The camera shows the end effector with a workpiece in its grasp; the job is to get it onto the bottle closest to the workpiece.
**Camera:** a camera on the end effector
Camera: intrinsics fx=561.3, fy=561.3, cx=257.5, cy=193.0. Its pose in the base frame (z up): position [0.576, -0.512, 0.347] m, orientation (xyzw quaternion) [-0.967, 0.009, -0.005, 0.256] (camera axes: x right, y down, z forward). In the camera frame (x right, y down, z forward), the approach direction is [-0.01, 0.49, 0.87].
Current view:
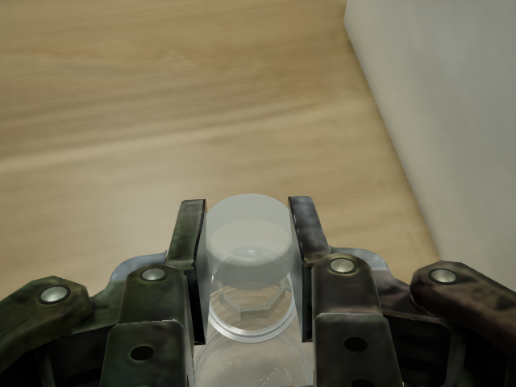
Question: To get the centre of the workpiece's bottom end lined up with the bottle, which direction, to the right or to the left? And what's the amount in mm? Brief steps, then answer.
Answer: Bottom at [250, 252], bottle at [251, 278]
Gap along the axis ≈ 7.4 mm
Pushed straight on, it lands at [250, 262]
Its miss has a component of 0.5 px to the left
Scale that way ≈ 3.52 px/mm
Offset = 0.5 / 3.52 = 0.1 mm
Final answer: 0.1 mm right

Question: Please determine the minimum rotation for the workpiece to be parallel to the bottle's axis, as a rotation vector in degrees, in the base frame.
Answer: [16, 1, 0]

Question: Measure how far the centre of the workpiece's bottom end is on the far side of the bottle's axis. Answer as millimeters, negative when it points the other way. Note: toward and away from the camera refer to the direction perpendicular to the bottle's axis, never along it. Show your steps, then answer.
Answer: Bottom at [250, 252], bottle at [251, 278]
Gap along the axis ≈ 7.4 mm
Pushed straight on, it lands at [250, 262]
Its miss has a component of 15.5 px further from the camera
Scale that way ≈ 3.3 px/mm
Offset = 15.5 / 3.3 = 4.7 mm
Final answer: 4.7

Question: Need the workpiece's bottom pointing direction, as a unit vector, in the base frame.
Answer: [0.03, -0.28, -0.96]

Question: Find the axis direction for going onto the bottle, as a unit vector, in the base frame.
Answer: [0.00, 0.00, -1.00]

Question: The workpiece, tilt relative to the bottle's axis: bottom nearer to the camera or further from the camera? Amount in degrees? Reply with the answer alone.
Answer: 16° nearer

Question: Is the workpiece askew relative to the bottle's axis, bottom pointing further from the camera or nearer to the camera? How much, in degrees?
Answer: 16° nearer

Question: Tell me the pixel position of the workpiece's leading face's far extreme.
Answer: [250, 218]

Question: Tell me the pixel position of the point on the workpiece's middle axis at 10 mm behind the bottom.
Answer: [248, 227]

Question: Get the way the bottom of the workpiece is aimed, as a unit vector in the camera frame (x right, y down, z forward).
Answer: [0.03, 0.72, 0.70]
